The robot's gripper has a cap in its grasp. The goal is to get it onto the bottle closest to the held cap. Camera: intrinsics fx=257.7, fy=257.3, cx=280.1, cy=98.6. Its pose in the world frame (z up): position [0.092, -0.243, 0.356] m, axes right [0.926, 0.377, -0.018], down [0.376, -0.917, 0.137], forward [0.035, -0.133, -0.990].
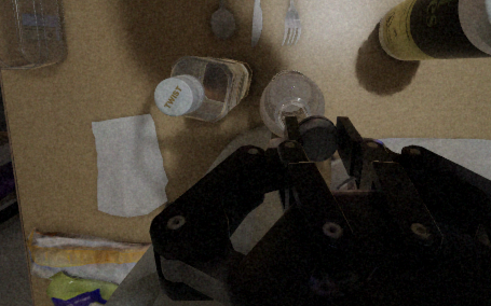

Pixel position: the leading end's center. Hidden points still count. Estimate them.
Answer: (315, 136)
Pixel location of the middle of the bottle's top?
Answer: (293, 117)
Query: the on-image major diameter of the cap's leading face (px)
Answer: 44
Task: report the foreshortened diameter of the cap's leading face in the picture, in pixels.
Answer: 40
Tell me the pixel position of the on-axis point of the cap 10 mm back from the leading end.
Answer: (318, 143)
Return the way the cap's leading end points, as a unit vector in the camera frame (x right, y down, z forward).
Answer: [-0.04, -0.31, 0.95]
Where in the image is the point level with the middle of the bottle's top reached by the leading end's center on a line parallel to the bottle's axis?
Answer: (309, 123)
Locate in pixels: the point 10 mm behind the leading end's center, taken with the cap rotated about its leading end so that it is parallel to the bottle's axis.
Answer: (317, 140)
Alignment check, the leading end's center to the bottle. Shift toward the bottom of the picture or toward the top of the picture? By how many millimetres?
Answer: 4.7 mm up
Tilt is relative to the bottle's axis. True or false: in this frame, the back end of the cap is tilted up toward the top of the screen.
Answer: False
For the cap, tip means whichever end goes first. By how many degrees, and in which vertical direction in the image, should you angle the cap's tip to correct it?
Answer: 10° down
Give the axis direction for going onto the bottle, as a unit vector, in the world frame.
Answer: [0.00, 0.00, -1.00]
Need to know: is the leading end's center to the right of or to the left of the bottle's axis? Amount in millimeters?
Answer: 13.8 mm right
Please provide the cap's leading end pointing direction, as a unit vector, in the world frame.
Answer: [-0.12, 0.14, -0.98]
